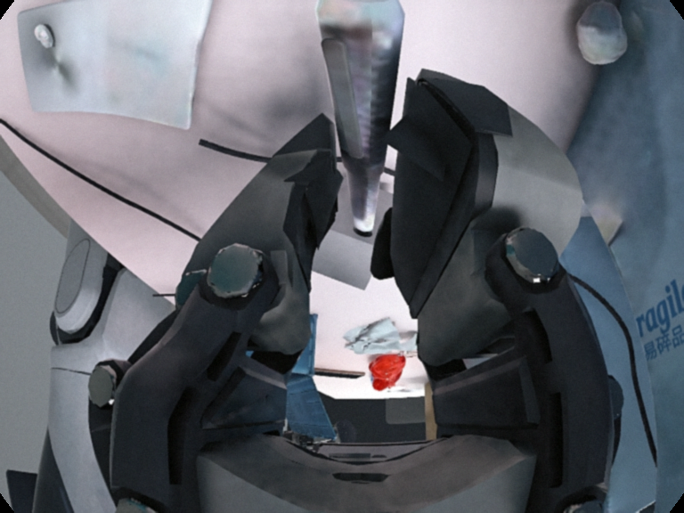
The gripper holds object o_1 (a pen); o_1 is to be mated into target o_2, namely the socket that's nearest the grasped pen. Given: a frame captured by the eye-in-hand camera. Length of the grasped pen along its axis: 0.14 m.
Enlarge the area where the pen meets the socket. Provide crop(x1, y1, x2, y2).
crop(310, 170, 410, 270)
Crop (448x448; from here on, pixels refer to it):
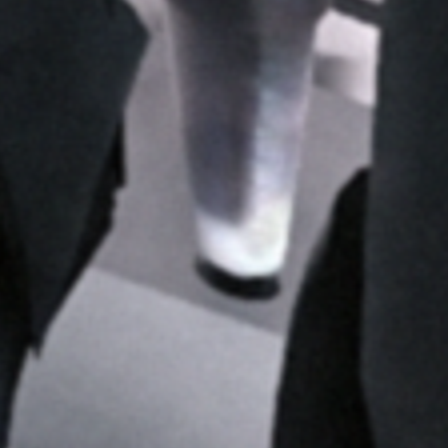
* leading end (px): (240, 265)
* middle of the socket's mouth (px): (237, 275)
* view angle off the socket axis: 39.9°
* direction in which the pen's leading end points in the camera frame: [0.08, 0.12, 0.99]
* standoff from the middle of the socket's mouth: 2.2 mm
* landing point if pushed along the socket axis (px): (236, 276)
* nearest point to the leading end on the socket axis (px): (240, 265)
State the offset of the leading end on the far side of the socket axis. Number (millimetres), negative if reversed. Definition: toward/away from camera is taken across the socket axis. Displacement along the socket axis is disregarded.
-0.1
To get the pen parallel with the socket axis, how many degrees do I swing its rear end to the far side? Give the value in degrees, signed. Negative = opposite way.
+28.4
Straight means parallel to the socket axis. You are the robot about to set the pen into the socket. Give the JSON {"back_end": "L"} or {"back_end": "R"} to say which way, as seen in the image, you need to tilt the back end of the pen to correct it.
{"back_end": "R"}
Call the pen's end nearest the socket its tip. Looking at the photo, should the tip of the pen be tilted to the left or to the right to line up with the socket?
To the left.
